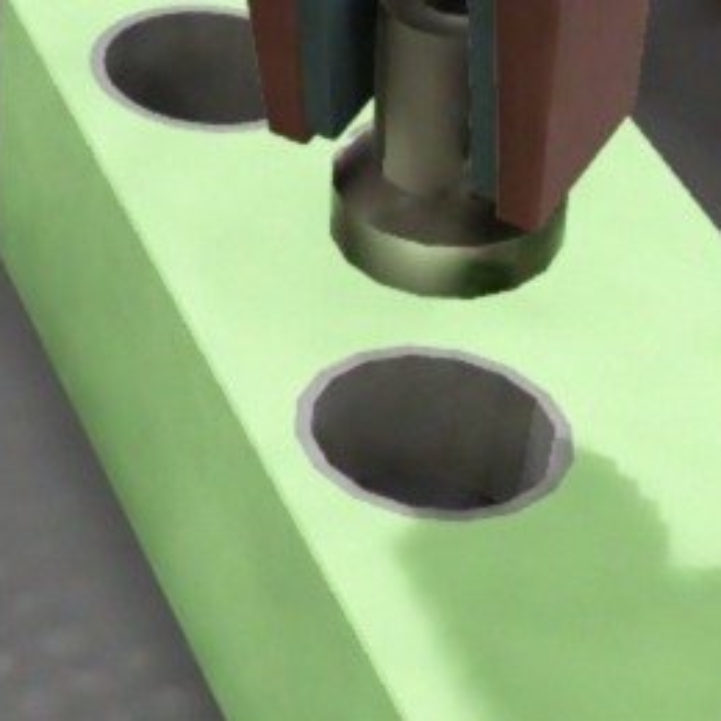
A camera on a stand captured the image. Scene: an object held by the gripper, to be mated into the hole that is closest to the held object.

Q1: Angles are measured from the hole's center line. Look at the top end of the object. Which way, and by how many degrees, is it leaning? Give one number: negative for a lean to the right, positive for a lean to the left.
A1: +4°
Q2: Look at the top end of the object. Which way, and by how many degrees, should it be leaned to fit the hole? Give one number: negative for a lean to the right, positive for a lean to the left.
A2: -4°
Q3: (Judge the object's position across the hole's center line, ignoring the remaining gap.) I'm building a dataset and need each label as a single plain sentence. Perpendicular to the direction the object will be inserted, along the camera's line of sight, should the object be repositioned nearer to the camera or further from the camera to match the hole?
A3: It should be repositioned nearer to the camera.
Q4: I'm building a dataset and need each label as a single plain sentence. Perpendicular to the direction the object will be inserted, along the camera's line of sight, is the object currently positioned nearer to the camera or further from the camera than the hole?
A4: It is positioned further from the camera.
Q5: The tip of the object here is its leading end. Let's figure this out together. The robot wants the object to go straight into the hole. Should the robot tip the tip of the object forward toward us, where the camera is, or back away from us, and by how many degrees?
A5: Forward toward us, 4 degrees.
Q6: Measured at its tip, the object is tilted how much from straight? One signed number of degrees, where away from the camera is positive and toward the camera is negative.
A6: +4°
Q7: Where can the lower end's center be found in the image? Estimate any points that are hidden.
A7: (446, 225)
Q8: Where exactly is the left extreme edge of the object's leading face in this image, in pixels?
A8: (328, 213)
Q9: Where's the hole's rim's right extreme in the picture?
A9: (558, 449)
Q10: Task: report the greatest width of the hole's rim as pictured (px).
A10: 250 px
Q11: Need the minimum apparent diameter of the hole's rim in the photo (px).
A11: 152 px
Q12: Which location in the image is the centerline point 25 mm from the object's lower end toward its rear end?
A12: (461, 13)
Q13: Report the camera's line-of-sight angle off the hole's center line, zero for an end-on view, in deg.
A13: 52°
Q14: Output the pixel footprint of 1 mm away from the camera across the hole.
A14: 5.8
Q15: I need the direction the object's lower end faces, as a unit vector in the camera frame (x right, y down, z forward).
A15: [-0.02, 0.68, 0.73]
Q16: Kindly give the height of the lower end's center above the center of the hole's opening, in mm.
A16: 22.9 mm
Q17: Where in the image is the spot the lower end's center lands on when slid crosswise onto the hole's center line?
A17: (462, 250)
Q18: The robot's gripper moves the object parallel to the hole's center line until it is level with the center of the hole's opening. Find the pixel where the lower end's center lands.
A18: (419, 404)
